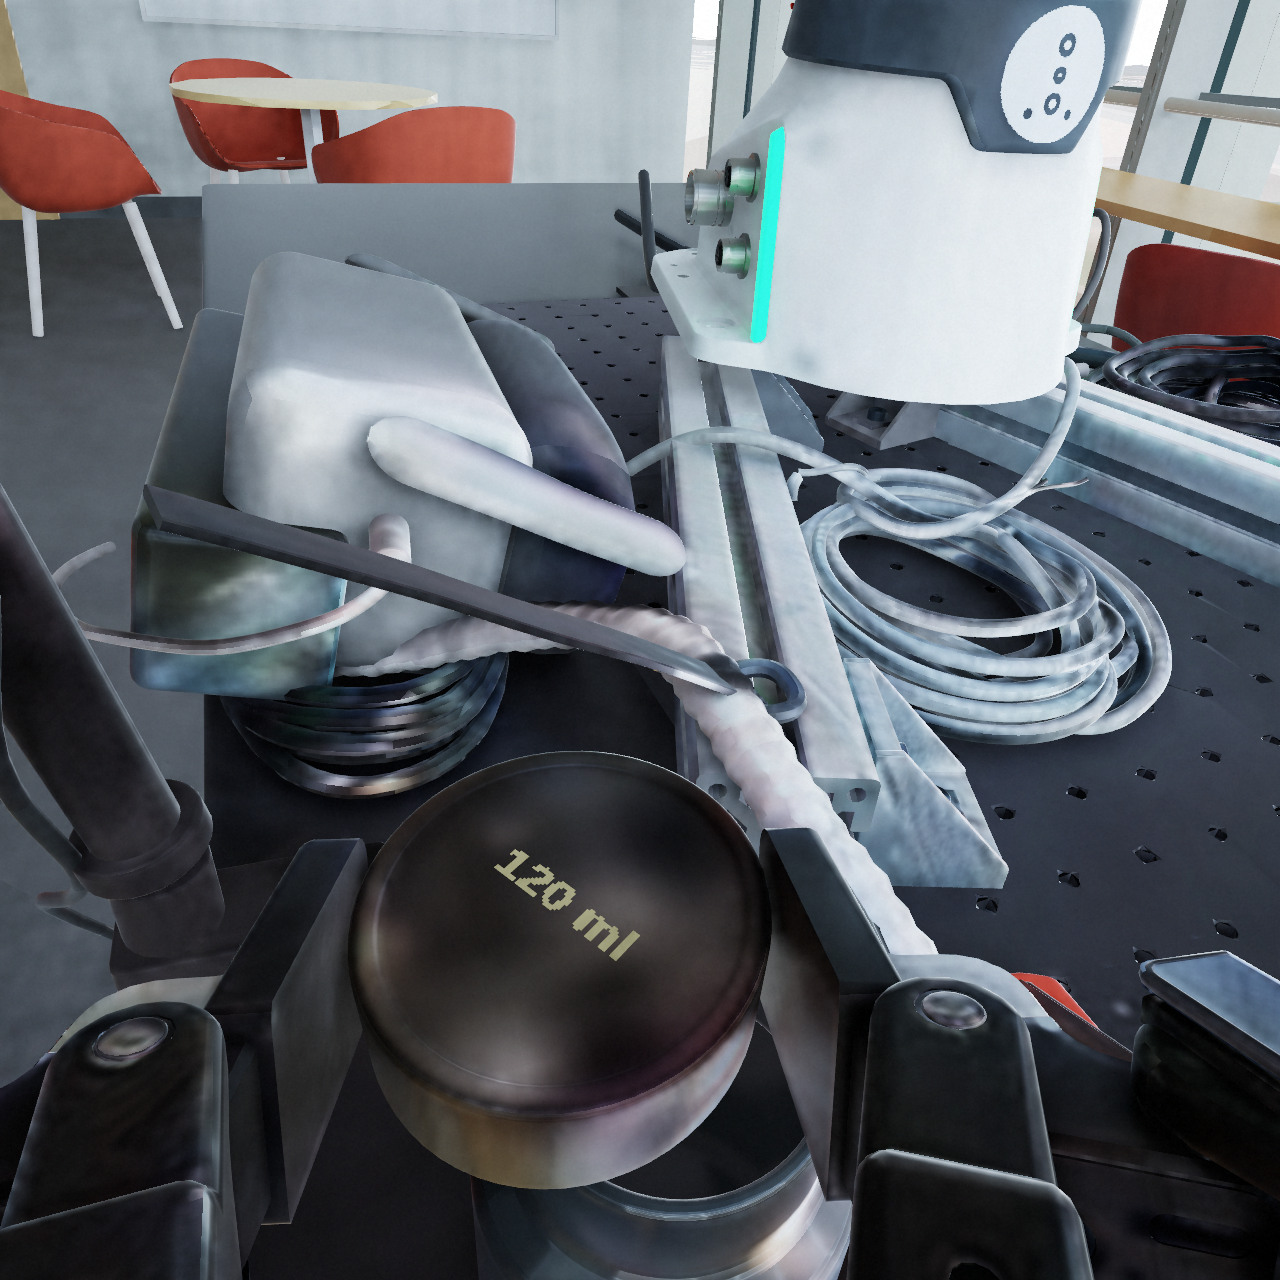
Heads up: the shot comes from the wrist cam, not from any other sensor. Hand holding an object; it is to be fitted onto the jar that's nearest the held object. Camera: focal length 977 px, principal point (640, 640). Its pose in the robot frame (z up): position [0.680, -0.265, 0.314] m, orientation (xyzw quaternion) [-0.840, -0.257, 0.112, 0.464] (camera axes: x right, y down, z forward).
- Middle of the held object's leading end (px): (566, 981)
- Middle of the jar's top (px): (679, 1041)
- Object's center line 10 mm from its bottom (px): (565, 934)
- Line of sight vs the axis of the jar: 35°
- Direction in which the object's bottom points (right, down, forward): [-0.04, 0.78, 0.63]
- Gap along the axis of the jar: 17.0 mm
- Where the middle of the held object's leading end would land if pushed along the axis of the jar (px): (564, 1063)

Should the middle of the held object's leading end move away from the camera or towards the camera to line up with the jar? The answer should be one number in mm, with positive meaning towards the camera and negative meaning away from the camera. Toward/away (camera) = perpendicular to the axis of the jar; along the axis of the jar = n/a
-4.6

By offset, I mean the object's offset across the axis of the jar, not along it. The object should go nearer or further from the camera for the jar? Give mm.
Further, 4.6 mm.

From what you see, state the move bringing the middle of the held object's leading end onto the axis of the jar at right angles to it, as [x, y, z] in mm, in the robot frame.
[11.1, 11.6, 0.0]

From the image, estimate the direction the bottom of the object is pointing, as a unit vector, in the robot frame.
[-0.04, 0.09, -0.99]

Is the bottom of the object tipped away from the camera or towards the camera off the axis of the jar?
Away

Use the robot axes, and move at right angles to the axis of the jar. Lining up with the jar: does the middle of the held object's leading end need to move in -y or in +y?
+y

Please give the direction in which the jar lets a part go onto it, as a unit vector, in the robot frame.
[0.00, 0.00, -1.00]

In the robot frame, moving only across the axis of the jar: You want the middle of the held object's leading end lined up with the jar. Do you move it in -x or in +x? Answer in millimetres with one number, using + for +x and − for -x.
11.1
